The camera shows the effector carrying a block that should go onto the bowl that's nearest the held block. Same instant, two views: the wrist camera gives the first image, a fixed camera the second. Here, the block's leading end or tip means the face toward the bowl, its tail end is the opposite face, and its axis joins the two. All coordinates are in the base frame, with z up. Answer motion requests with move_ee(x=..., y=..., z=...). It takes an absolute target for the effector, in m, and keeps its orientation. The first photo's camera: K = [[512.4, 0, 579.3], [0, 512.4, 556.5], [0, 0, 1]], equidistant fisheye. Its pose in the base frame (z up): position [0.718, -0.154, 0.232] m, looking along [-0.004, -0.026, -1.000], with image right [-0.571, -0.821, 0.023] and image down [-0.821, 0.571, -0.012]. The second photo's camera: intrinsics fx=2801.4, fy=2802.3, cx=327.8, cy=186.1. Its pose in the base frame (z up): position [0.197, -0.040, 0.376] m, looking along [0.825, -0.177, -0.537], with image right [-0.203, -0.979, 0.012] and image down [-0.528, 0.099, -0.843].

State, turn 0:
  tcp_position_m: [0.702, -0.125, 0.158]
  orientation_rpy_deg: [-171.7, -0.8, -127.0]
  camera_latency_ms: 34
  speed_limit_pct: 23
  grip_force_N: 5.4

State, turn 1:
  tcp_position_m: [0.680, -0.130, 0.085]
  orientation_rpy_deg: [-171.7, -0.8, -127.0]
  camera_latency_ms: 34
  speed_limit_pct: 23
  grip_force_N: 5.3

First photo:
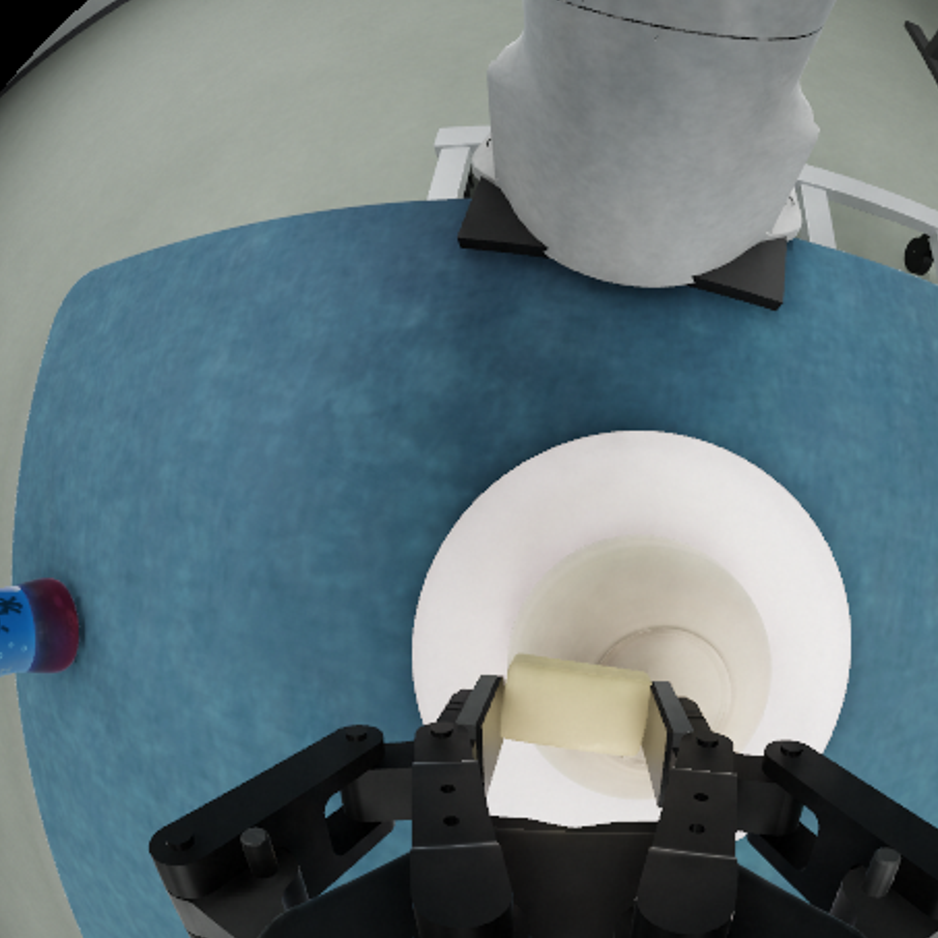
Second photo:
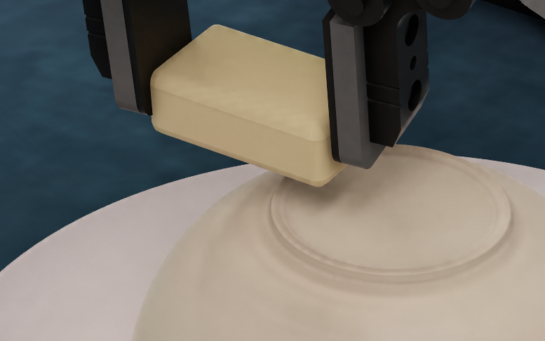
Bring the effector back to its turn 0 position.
move_ee(x=0.702, y=-0.125, z=0.158)
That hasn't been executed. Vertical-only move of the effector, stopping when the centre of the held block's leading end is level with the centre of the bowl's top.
move_ee(x=0.680, y=-0.130, z=0.076)
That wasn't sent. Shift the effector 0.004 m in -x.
move_ee(x=0.676, y=-0.130, z=0.085)
